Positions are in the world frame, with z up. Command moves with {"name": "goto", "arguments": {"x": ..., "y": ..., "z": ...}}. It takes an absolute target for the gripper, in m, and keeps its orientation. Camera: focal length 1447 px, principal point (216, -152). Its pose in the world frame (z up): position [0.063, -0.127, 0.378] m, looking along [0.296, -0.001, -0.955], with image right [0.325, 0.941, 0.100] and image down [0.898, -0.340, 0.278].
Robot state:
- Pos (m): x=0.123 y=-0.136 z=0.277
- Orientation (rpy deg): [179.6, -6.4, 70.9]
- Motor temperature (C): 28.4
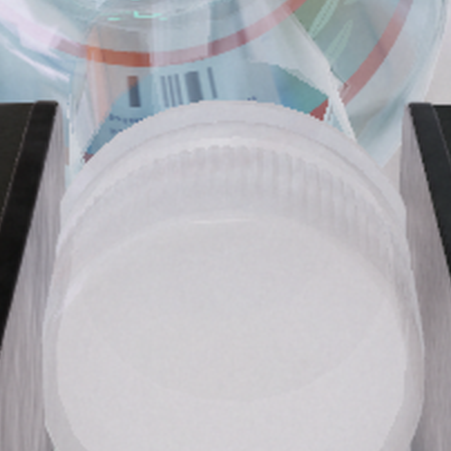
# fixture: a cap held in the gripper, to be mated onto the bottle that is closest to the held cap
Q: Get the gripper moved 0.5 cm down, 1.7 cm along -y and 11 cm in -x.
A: {"name": "goto", "arguments": {"x": 0.013, "y": -0.153, "z": 0.272}}
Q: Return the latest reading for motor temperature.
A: 28.4 C
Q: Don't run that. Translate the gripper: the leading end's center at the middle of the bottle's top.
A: {"name": "goto", "arguments": {"x": 0.121, "y": -0.136, "z": 0.268}}
